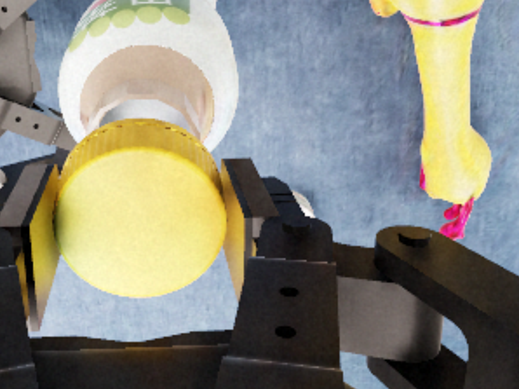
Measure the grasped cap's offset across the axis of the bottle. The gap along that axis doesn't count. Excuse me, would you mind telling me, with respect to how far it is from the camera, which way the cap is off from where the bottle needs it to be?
Too near the camera
